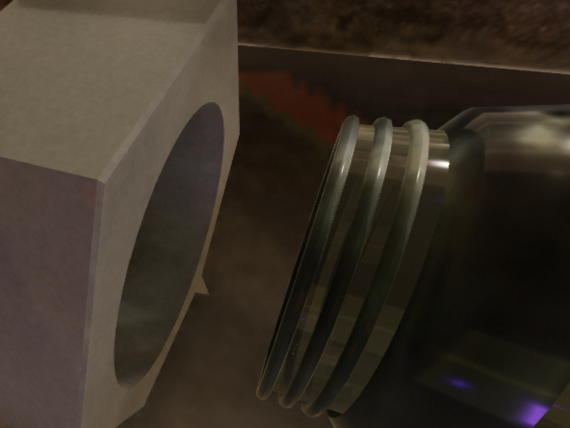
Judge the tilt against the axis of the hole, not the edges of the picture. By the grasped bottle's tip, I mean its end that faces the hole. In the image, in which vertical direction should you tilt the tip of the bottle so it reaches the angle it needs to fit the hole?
Up

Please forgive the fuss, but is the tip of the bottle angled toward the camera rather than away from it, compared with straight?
No

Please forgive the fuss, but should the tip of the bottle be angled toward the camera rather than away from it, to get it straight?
Yes

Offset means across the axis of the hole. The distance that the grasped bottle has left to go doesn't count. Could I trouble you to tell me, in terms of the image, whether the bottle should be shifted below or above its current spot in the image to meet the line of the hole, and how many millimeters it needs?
Below, 5.6 mm

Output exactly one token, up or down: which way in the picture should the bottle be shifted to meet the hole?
down

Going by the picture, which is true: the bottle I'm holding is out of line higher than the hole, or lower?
higher

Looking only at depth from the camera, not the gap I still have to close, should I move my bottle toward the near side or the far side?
Toward the near side.

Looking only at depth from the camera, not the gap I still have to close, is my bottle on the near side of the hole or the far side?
It's on the far side.
